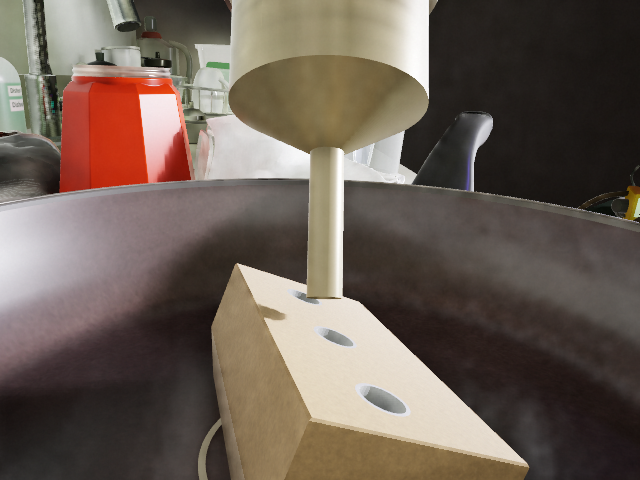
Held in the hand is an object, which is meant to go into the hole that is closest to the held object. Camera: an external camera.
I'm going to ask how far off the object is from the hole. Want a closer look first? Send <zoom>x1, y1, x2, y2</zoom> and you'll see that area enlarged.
<zoom>200, 160, 410, 370</zoom>
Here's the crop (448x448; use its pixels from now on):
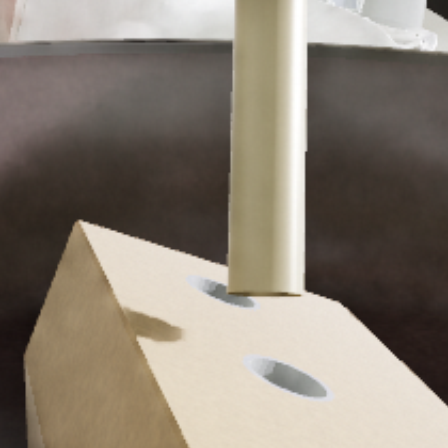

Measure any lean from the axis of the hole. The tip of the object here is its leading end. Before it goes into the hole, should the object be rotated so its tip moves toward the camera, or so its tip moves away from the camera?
It should be rotated so its tip moves away from the camera.

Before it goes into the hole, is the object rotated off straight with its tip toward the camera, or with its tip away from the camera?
It's rotated with its tip toward the camera.

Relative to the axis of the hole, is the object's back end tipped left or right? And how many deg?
22° left

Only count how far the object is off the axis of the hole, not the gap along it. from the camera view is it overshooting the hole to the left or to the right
to the left

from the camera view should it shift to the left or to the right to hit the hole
to the right

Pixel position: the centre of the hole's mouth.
(288, 377)

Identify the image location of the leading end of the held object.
(265, 294)

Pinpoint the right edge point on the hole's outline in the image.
(327, 394)

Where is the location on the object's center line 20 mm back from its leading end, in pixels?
(268, 144)

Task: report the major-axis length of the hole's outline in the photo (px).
84

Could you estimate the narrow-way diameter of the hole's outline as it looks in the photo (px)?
23

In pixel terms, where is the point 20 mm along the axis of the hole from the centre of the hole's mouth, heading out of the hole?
(346, 237)

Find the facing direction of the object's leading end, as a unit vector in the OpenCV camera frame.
[-0.02, 0.98, -0.19]

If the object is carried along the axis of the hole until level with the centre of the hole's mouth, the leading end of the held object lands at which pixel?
(240, 355)

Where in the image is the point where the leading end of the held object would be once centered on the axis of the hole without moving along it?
(313, 316)
